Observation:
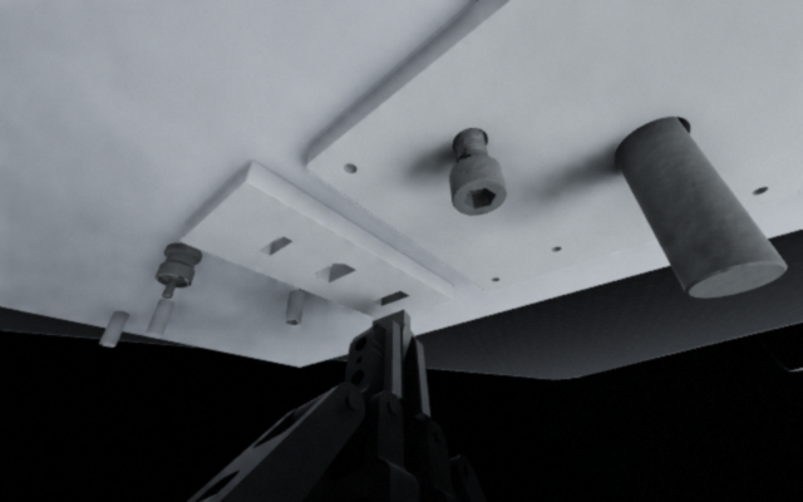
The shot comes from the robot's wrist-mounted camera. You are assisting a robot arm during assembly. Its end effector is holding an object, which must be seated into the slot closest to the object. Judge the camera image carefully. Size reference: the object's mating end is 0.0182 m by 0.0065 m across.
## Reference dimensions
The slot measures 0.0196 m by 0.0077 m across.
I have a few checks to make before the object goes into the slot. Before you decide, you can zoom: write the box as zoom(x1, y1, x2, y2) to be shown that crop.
zoom(330, 230, 460, 360)
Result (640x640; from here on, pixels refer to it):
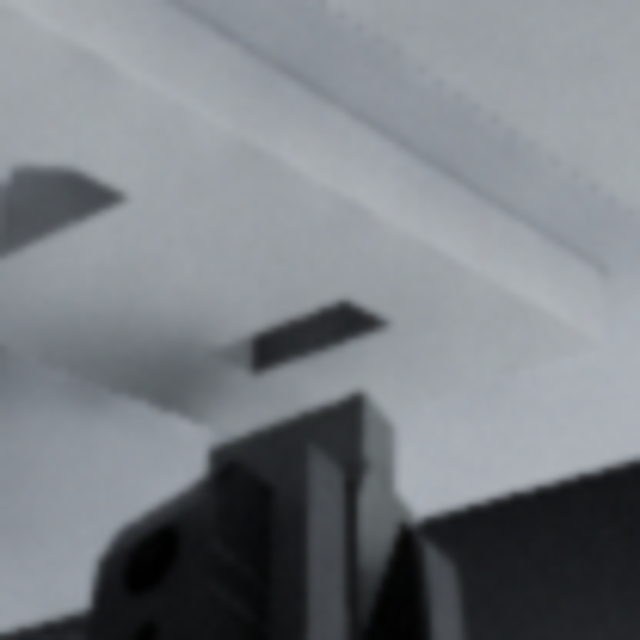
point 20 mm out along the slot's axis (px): [296, 530]
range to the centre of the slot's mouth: 16.9 cm
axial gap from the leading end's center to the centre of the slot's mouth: 10 mm

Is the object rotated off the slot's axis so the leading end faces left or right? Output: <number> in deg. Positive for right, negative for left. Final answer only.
+3

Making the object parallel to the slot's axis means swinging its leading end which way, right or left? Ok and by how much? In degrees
left, 3°
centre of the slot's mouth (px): [296, 340]
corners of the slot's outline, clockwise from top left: [203, 355], [344, 301], [393, 325], [252, 376]

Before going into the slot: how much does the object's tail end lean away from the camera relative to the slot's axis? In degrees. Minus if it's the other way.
-21
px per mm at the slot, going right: 9.6

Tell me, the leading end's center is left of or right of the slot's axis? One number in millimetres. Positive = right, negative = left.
+1

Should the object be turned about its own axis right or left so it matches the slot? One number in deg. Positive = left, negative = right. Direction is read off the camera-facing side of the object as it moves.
+10

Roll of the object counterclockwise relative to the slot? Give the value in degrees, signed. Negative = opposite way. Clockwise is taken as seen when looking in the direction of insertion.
-10
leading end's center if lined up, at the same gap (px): [296, 434]
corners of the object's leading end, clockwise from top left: [208, 448], [364, 390], [395, 430], [241, 486]

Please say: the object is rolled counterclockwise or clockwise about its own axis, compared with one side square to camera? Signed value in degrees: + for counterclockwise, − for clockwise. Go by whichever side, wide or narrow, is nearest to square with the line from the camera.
+33
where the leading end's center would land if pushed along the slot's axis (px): [301, 346]
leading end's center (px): [301, 439]
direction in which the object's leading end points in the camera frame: [0.02, -0.59, 0.81]
